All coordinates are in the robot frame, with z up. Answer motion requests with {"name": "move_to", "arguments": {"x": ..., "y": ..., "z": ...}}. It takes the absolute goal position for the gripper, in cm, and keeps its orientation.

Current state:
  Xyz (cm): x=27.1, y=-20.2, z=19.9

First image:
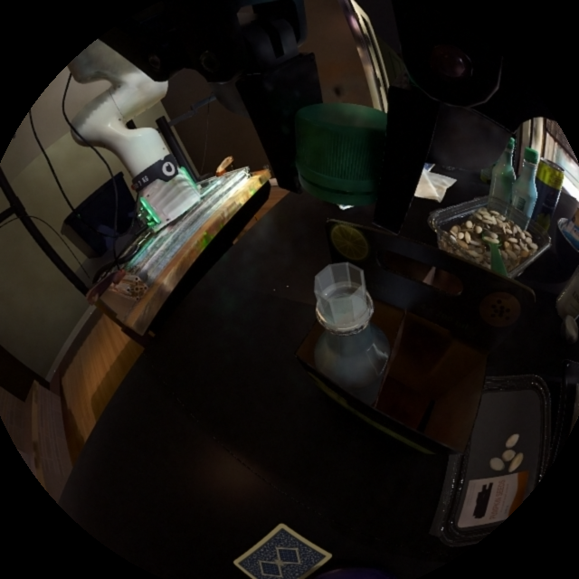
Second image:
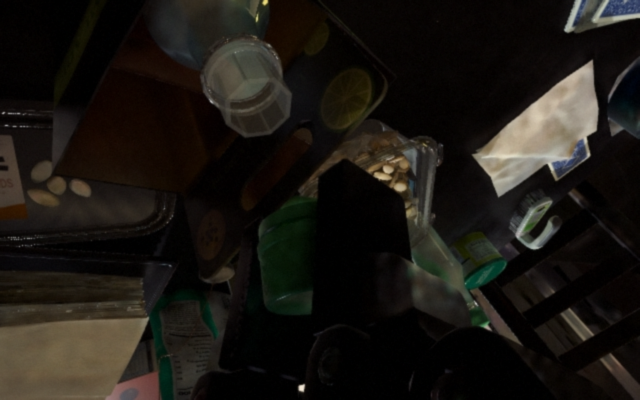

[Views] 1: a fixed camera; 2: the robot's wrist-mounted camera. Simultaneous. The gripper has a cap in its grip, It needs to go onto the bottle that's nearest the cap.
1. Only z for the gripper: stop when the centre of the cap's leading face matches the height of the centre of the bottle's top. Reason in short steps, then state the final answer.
Now at x=27.1, y=-20.2, z=19.9
Move by x=0.0, y=0.0, z=-3.9
x: 27.1 + 0.0 = 27.1
y: -20.2 + 0.0 = -20.2
z: 19.9 - 3.9 = 16.0
Final answer: {"name": "move_to", "arguments": {"x": 27.1, "y": -20.2, "z": 16.0}}

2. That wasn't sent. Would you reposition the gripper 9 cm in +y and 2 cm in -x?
{"name": "move_to", "arguments": {"x": 25.1, "y": -11.2, "z": 19.9}}
